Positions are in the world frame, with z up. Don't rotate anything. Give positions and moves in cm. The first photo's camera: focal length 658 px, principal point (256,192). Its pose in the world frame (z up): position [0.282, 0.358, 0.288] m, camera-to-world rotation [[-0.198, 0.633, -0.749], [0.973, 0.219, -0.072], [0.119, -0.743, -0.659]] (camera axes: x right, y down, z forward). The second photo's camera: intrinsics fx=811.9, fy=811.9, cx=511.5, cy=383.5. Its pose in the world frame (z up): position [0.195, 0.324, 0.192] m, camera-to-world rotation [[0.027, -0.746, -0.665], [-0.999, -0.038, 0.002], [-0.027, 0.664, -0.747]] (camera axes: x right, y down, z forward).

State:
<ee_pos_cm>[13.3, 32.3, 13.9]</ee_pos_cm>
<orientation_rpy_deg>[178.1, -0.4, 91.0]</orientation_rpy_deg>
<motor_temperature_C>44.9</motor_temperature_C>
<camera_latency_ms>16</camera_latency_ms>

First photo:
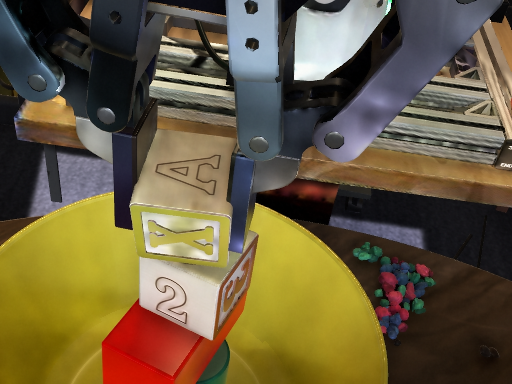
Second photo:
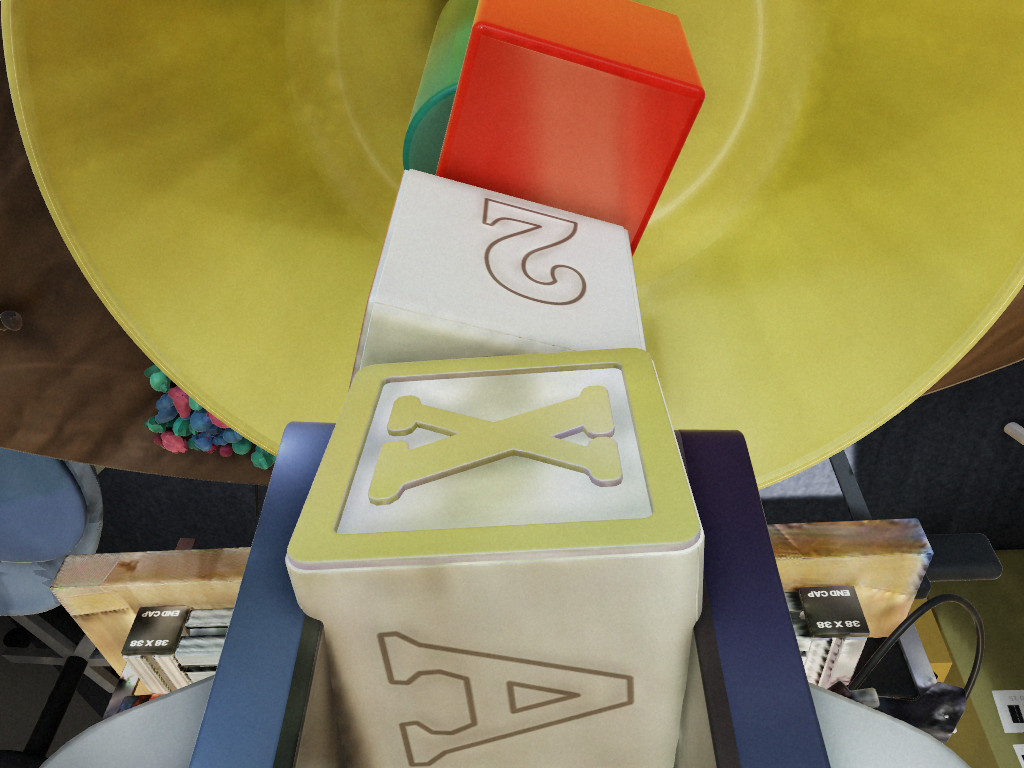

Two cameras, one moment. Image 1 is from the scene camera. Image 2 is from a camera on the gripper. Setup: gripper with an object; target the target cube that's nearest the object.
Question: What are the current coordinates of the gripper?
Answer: [13.3, 32.3, 13.9]
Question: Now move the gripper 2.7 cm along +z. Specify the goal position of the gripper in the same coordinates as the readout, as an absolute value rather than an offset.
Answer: [13.3, 32.3, 16.6]
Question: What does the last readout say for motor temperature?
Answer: 44.9 C
